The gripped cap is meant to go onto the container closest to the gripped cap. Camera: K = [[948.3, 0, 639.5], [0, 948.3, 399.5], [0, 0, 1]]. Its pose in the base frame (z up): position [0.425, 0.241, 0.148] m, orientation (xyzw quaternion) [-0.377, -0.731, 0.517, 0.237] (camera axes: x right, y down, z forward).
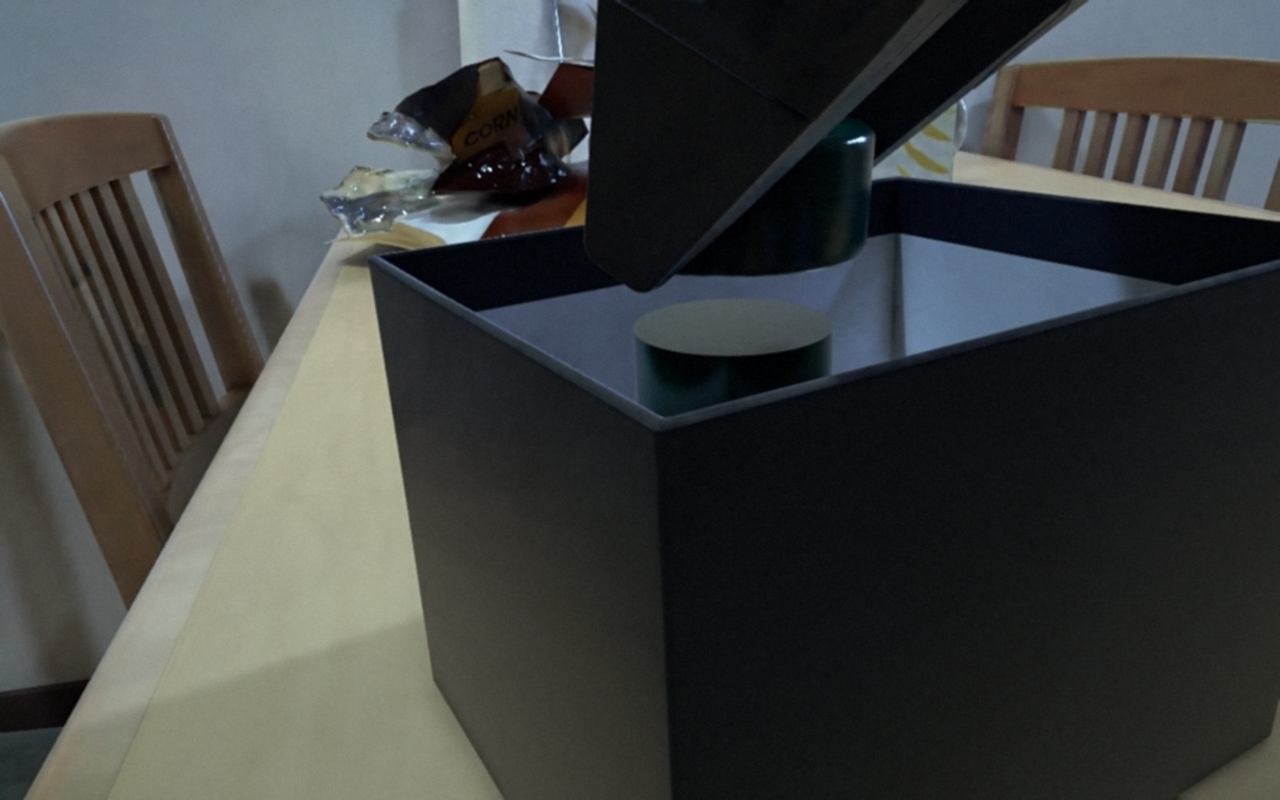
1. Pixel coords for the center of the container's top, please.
[732, 324]
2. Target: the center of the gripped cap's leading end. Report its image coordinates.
[728, 248]
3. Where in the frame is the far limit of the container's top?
[731, 298]
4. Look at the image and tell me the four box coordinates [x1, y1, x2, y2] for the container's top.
[632, 298, 833, 355]
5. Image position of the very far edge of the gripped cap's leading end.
[728, 224]
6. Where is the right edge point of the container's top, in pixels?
[834, 322]
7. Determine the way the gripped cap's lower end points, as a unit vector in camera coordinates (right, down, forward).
[0.02, 0.94, 0.35]
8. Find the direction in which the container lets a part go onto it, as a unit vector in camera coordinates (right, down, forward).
[0.04, 0.93, 0.35]
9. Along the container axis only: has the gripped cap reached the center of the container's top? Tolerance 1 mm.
No
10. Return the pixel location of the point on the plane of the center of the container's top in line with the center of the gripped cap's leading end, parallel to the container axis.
[729, 331]
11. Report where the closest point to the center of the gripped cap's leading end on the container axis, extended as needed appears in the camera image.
[731, 242]
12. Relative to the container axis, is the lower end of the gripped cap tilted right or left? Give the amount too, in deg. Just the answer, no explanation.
Left, 1°
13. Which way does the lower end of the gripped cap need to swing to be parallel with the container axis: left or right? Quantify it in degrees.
Right, 1°
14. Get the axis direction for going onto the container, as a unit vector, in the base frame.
[0.00, 0.00, -1.00]
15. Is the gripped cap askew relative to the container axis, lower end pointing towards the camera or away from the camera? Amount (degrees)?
Towards, 1°
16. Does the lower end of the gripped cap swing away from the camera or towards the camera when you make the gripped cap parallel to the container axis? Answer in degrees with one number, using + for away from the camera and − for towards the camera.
1
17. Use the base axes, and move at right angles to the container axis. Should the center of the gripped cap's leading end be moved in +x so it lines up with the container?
No
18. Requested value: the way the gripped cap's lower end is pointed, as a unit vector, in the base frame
[0.02, -0.01, -1.00]
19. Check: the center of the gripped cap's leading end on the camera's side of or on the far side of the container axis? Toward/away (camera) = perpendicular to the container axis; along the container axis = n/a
Camera's side
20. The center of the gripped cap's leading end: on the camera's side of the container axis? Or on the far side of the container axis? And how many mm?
Camera's side, 4 mm
